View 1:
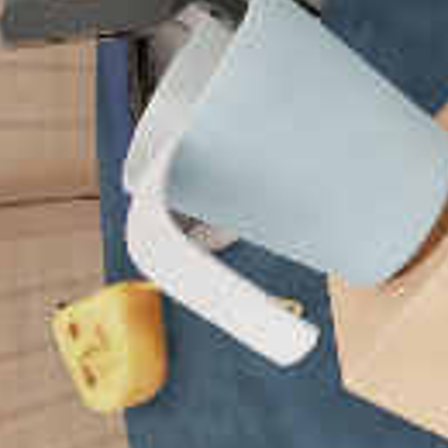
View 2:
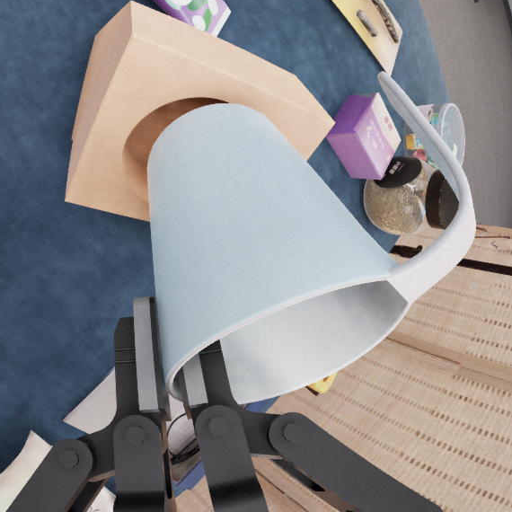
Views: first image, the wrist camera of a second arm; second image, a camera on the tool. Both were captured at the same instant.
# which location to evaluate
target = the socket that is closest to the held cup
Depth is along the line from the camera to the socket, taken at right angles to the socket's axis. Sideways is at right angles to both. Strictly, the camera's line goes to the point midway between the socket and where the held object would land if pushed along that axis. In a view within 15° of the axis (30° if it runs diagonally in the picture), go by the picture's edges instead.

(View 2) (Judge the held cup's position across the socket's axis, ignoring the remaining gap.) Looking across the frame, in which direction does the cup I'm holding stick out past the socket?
To the right.
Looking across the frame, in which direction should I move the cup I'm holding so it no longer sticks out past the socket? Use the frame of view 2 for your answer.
To the left.
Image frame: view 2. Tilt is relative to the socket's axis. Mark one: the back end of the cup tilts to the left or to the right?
right
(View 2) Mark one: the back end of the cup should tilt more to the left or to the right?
left
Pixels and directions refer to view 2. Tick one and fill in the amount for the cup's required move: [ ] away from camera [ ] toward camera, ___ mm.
Away from camera, 1.8 mm
